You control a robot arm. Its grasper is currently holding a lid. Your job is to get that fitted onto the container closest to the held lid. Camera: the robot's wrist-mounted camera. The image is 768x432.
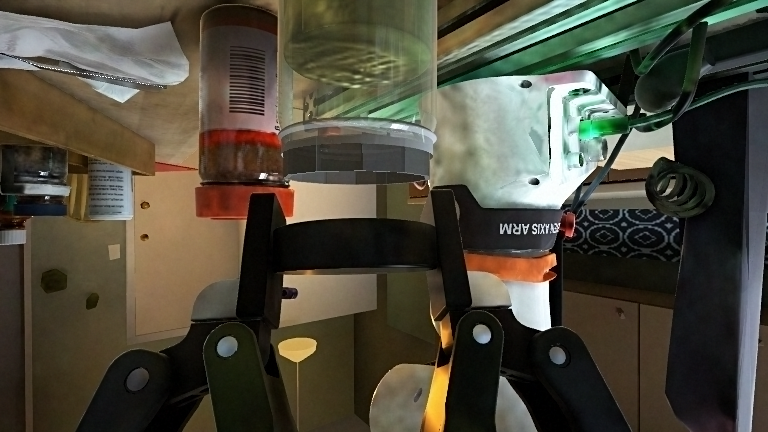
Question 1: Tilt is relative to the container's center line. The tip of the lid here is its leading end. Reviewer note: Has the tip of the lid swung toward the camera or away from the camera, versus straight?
The tip has swung 11° away from the camera.
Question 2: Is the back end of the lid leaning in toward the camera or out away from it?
toward
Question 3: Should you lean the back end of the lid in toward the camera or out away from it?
away
